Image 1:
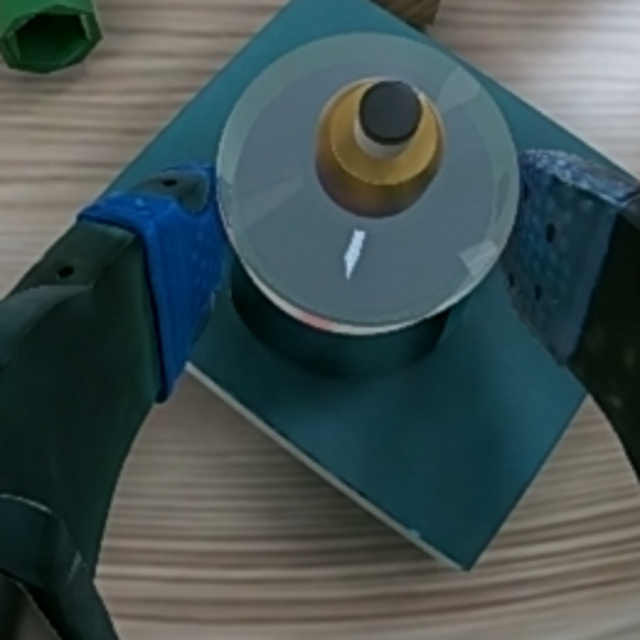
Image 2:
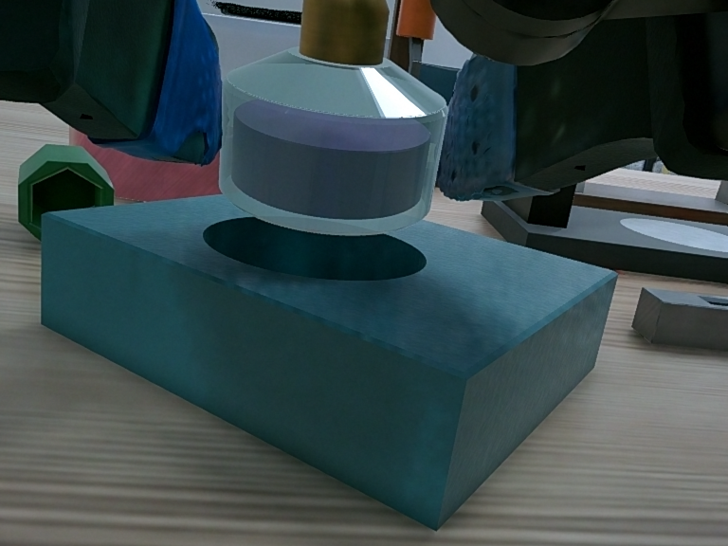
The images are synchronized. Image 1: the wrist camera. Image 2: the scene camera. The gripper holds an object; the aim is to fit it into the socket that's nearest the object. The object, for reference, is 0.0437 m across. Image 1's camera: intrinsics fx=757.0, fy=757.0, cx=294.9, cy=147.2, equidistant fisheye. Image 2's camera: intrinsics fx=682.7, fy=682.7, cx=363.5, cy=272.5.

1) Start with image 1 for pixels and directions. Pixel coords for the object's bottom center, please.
(359, 204)
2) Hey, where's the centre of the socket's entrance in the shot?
(350, 252)
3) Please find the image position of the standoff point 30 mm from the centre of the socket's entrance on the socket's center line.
(367, 185)
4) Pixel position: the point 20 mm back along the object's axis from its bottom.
(369, 173)
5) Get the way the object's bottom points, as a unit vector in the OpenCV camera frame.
[0.01, 0.29, 0.96]
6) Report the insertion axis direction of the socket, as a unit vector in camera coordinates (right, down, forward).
[-0.01, 0.44, 0.90]
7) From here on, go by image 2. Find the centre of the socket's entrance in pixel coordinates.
(316, 244)
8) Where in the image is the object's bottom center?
(326, 193)
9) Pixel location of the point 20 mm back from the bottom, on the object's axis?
(336, 97)
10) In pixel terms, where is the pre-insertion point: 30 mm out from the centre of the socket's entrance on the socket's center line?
(335, 93)
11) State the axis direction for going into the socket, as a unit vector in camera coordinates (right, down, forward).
[-0.14, 0.95, 0.29]
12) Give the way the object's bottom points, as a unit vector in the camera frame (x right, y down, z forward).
[-0.13, 0.89, 0.45]
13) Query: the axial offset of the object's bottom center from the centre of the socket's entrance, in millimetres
9.6
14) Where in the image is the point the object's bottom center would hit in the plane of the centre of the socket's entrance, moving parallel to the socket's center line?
(320, 238)
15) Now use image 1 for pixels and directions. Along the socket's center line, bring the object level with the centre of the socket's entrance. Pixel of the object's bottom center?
(354, 223)
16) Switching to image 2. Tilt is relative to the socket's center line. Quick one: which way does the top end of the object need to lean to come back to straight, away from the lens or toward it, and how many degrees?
Away from the lens, 10°
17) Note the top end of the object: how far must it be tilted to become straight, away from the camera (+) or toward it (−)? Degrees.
10°
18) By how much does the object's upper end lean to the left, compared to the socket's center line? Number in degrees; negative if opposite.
1
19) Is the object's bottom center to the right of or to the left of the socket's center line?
right
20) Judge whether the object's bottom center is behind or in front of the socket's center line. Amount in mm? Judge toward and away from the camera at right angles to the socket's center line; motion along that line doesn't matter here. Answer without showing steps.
5.5 mm behind
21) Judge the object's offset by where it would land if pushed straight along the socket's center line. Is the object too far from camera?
Yes
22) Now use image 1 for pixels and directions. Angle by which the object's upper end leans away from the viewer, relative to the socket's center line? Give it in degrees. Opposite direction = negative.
-10
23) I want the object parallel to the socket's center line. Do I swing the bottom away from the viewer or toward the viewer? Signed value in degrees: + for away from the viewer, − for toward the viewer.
-10
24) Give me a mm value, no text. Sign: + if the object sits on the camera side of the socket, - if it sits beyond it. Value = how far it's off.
-5.5
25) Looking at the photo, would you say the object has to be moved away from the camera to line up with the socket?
No
